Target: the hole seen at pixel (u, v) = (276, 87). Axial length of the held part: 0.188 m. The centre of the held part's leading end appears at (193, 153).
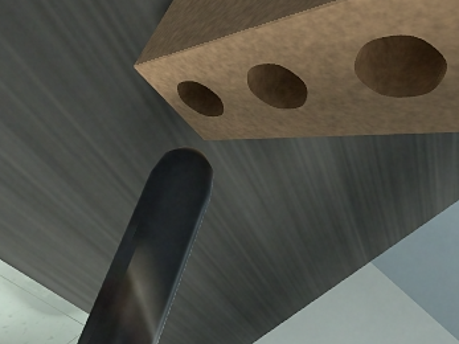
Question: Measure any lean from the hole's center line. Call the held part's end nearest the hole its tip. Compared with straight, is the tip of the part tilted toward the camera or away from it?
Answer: The tip is tilted 9° away from the camera.

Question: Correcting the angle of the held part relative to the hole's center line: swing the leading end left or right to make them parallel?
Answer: Right

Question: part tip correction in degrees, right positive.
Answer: 7

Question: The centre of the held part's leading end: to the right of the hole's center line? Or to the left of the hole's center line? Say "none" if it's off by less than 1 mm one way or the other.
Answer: Left

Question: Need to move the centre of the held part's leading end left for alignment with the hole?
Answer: No

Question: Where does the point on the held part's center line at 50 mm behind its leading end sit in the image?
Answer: (130, 311)

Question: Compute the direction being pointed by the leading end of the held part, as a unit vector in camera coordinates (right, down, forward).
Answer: [0.35, -0.89, 0.30]

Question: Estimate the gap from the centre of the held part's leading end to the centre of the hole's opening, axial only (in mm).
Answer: 31.6 mm

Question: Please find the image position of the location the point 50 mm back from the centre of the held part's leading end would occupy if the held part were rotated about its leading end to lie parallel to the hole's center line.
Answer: (110, 303)

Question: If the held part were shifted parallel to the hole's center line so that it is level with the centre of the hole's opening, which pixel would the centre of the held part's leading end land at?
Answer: (240, 68)

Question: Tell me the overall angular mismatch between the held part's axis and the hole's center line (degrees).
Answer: 12°

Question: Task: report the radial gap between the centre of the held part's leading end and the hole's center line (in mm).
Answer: 12.7 mm
